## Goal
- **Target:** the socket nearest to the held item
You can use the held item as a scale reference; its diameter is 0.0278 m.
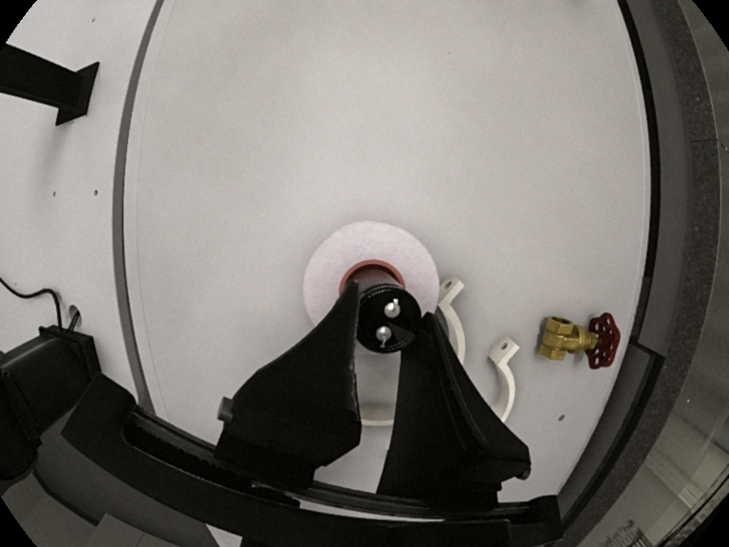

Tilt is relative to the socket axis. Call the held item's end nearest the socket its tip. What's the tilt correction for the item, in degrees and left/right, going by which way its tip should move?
3.8° right
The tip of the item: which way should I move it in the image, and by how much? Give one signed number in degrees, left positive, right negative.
-3.8°
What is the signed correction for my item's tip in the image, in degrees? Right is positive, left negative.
3.8°
